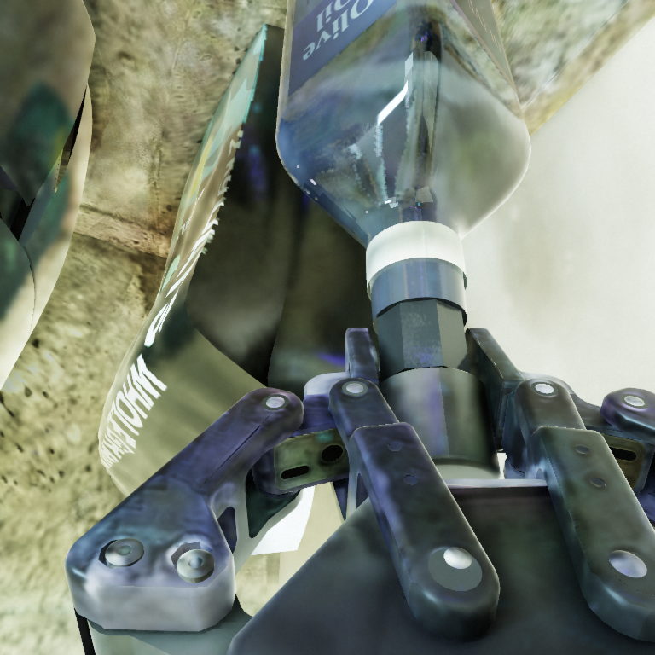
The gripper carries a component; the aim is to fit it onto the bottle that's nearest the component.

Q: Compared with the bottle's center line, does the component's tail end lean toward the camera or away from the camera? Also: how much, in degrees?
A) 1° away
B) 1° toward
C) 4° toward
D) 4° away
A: C
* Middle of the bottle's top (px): (425, 386)
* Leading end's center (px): (427, 396)
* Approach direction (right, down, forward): [0.00, -0.86, 0.51]
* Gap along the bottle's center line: 3 mm
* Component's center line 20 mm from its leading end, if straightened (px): (434, 465)
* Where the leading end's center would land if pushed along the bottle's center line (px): (426, 386)
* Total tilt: 5°
